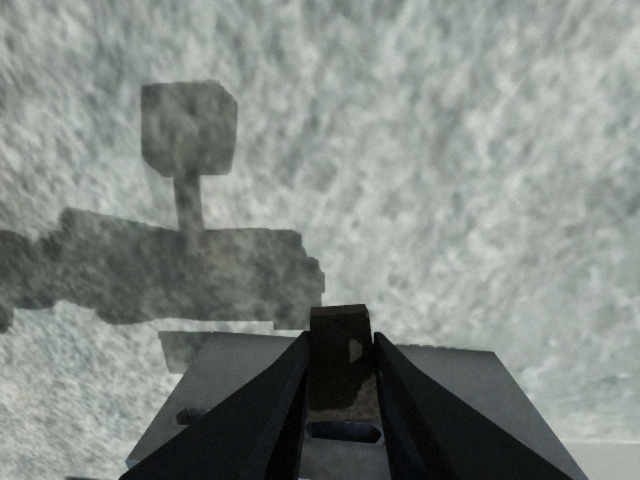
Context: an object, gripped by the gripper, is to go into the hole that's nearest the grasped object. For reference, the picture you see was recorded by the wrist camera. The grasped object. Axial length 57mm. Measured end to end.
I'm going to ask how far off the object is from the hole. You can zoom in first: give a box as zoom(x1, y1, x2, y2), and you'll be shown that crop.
zoom(250, 260, 470, 480)
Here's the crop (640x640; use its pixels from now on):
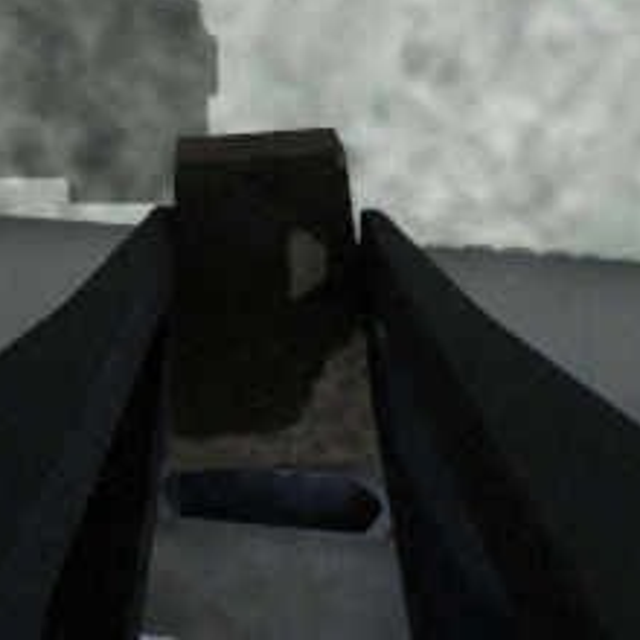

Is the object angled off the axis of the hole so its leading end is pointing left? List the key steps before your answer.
Leading end at (275, 463)
50 mm back along its center line: (262, 183)
If it were straight, that would be at (297, 220)
The difference has a component of 39.0 px left
At about 7.09 px/mm, that's 39.0 / 7.09 = 5.5 mm
Its back end leans asin(5.5 / 50) = 6° that way, so its leading end points right
Answer: No

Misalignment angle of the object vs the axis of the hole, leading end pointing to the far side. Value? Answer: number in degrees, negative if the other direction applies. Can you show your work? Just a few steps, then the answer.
Leading end at (275, 463)
50 mm back along its center line: (262, 183)
If it were straight, that would be at (297, 220)
The difference has a component of 37.4 px to the far side
At about 4.89 px/mm, that's 37.4 / 4.89 = 7.6 mm
Its back end leans asin(7.6 / 50) = 9° that way, so its leading end points to the near side
Answer: -9

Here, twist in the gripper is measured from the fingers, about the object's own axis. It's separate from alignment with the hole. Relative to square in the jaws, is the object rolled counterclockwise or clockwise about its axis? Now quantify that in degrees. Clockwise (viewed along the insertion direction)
Counterclockwise, 5°
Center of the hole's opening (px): (270, 497)
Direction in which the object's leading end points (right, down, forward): [0.06, 0.98, 0.20]
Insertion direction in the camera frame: [-0.02, 0.93, 0.36]
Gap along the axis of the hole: 7.6 mm
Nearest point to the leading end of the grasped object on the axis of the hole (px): (273, 467)
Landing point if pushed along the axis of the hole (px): (273, 493)
